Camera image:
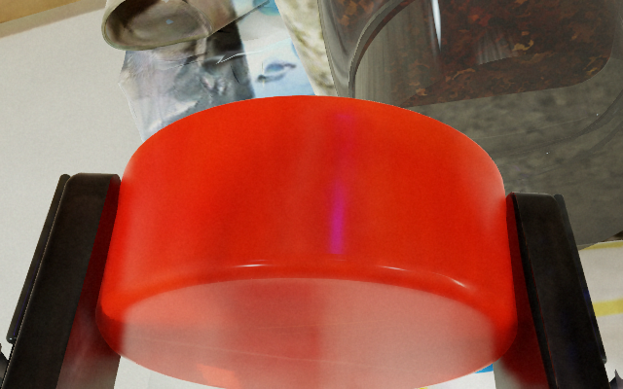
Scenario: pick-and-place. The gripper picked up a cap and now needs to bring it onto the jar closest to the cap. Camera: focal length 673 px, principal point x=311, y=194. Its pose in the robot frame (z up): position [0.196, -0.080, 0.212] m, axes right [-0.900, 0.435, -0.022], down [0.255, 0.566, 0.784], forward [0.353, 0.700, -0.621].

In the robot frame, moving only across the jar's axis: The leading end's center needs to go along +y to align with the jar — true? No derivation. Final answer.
yes
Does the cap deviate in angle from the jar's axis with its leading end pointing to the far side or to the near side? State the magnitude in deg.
9 deg to the near side
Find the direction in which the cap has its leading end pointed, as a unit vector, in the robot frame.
[-0.07, -0.14, -0.99]
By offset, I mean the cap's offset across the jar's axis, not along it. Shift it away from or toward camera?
Away
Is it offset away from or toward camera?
Toward
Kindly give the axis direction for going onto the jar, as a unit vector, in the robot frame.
[0.00, 0.00, -1.00]
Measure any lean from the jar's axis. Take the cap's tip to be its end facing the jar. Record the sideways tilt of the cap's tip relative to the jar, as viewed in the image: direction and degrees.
Right, 2°
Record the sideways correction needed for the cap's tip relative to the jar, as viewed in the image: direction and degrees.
Left, 2°
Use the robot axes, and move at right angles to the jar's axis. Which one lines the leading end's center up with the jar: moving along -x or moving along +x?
-x
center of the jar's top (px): x=515, y=180
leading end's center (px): x=311, y=207
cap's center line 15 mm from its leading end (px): x=308, y=301
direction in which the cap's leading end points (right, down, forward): [0.03, -0.87, 0.49]
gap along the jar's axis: 5.9 mm
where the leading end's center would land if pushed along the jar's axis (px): x=312, y=176
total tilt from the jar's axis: 9 deg
